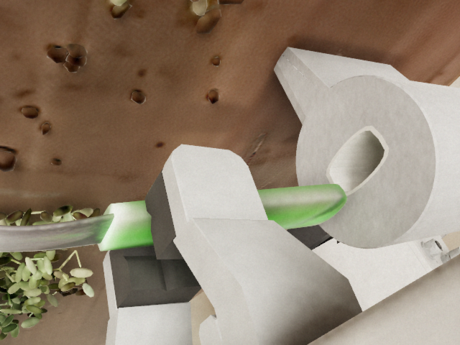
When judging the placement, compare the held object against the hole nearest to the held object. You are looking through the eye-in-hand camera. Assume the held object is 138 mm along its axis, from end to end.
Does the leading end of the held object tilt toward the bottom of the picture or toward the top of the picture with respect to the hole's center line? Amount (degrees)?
0°

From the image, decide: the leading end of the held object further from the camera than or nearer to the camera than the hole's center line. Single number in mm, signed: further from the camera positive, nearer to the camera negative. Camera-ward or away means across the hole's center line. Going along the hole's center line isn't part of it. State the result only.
6

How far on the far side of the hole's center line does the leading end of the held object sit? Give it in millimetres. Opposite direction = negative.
6

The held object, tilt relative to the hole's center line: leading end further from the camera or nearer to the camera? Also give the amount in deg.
0°

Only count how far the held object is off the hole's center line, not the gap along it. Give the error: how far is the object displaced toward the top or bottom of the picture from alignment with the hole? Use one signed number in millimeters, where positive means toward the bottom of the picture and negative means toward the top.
+12 mm

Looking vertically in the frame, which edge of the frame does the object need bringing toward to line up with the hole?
The top edge

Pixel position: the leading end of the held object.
(337, 203)

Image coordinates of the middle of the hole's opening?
(355, 162)

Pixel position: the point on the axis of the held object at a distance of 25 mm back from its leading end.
(275, 209)

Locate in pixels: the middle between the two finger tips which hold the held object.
(165, 200)

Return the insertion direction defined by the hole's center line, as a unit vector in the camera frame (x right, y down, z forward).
[0.81, -0.03, 0.59]

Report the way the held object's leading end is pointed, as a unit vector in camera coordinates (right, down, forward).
[0.81, -0.02, 0.59]

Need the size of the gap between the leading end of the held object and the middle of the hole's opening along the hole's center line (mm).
3

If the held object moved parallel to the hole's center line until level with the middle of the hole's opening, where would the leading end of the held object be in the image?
(343, 202)

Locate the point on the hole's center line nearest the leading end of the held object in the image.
(349, 162)

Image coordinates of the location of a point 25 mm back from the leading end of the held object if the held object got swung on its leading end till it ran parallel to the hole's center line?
(274, 210)
